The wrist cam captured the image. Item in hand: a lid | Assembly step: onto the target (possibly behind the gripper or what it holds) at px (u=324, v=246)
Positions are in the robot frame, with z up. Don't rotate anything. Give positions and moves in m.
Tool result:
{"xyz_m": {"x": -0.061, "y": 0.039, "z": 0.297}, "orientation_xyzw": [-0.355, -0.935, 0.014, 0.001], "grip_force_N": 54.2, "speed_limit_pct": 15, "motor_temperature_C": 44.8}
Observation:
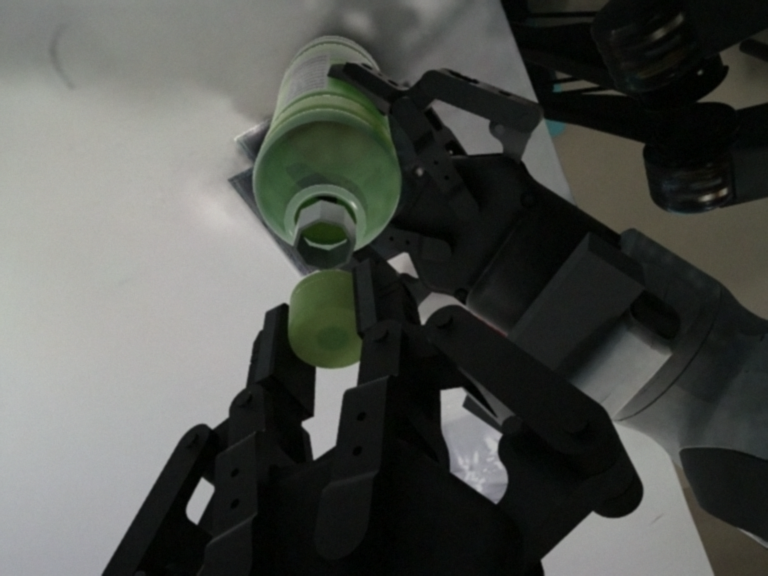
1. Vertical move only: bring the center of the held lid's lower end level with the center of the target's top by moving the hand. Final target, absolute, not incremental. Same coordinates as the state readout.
{"x": -0.061, "y": 0.039, "z": 0.270}
